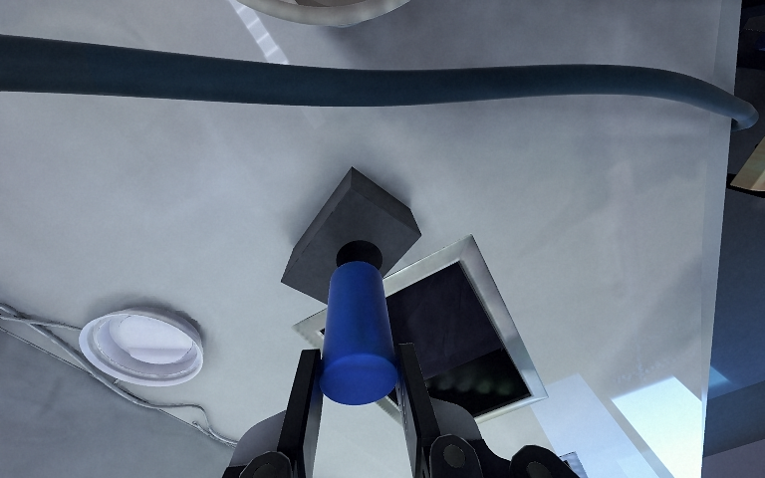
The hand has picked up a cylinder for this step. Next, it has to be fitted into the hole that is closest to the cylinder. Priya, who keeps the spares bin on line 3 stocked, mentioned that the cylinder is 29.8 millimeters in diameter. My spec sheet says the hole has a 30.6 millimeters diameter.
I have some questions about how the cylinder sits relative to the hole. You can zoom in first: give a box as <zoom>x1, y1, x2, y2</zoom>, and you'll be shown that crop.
<zoom>250, 180, 480, 410</zoom>
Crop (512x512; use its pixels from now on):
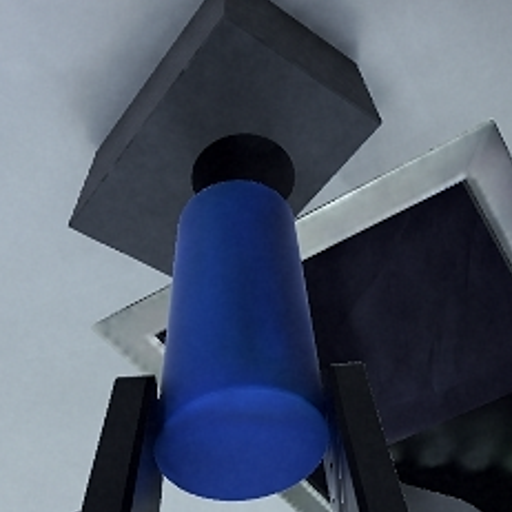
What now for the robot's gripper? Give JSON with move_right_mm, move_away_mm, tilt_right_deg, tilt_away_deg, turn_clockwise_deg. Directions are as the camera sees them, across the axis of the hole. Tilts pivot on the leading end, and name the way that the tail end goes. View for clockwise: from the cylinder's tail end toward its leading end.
{"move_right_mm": 2.0, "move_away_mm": 2.3, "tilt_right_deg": -1, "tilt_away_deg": 2, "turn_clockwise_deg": 0}
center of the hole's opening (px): [243, 178]
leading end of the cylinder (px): [236, 228]
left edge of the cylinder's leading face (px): [177, 230]
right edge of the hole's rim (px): [295, 178]
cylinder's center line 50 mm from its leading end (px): [242, 393]
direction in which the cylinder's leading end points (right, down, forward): [-0.10, -0.46, 0.88]
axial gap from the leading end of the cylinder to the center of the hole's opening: 26.3 mm
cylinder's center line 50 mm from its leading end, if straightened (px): [237, 399]
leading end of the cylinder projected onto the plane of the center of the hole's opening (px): [236, 172]
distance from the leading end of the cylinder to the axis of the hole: 3.0 mm
